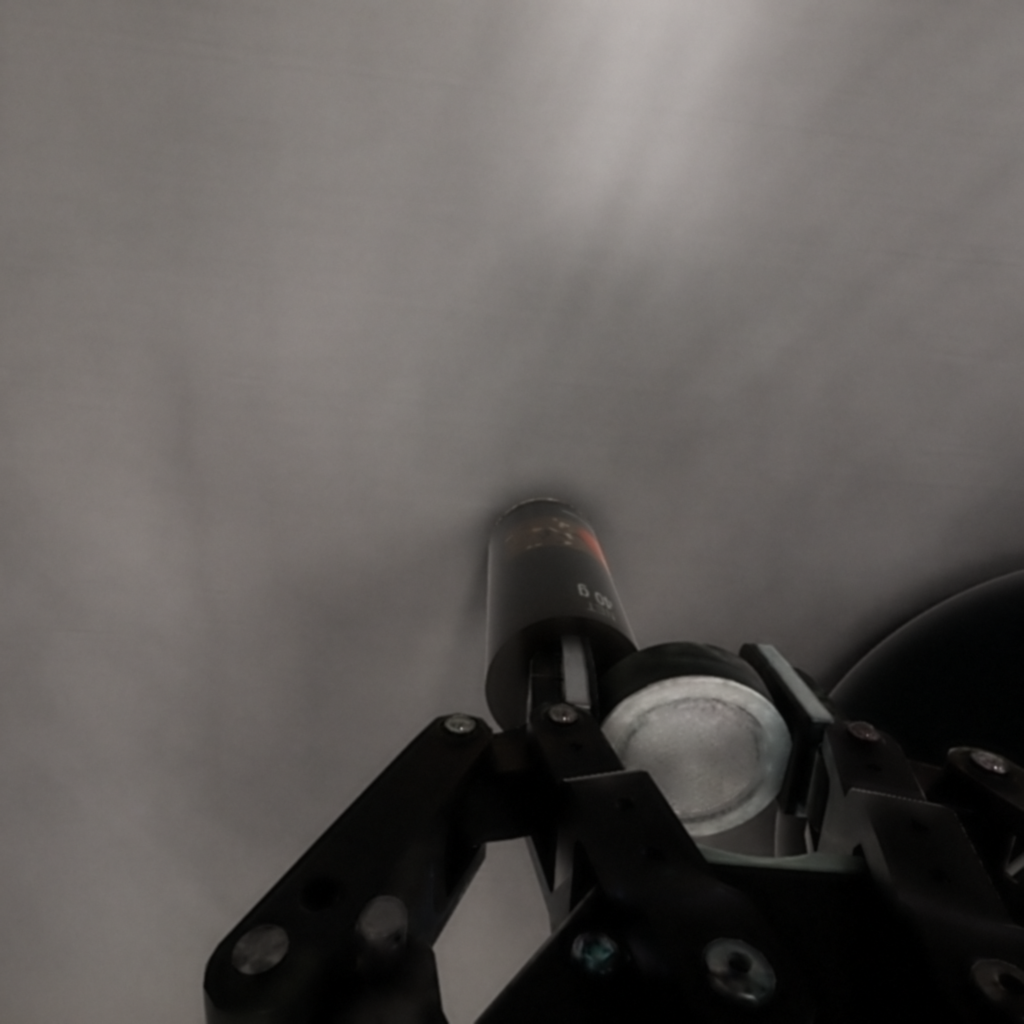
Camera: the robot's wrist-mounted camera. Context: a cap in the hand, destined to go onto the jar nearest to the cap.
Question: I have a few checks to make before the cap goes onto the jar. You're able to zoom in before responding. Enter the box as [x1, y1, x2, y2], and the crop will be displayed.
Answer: [370, 424, 970, 1024]
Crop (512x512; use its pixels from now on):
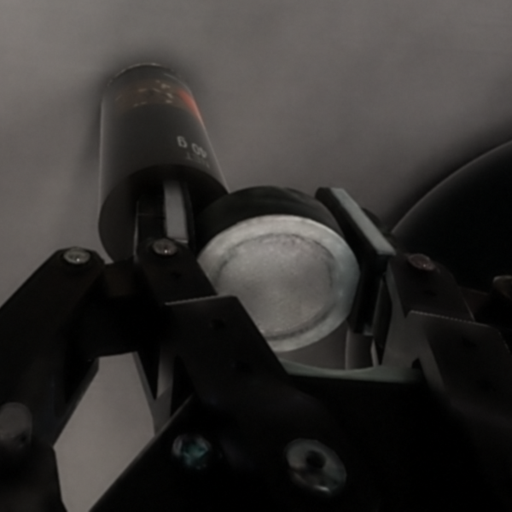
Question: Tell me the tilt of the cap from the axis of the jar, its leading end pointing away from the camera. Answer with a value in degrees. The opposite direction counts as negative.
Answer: -1
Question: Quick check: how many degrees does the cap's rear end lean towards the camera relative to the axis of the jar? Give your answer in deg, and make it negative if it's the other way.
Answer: -1
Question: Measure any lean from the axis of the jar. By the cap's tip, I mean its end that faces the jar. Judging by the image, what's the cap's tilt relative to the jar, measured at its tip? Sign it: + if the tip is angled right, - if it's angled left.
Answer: 3°
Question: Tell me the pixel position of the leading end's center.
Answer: (261, 253)
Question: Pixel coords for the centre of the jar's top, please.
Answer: (167, 225)
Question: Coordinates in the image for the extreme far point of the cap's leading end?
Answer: (276, 311)
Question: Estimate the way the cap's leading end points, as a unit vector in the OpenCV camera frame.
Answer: [0.02, -0.37, 0.93]
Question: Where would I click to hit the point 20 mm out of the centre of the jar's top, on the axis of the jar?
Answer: (175, 271)
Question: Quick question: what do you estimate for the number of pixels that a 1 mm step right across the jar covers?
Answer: 3.4
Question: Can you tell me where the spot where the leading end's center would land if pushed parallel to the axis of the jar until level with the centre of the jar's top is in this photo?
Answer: (244, 212)
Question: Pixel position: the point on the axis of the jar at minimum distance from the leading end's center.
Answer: (174, 267)
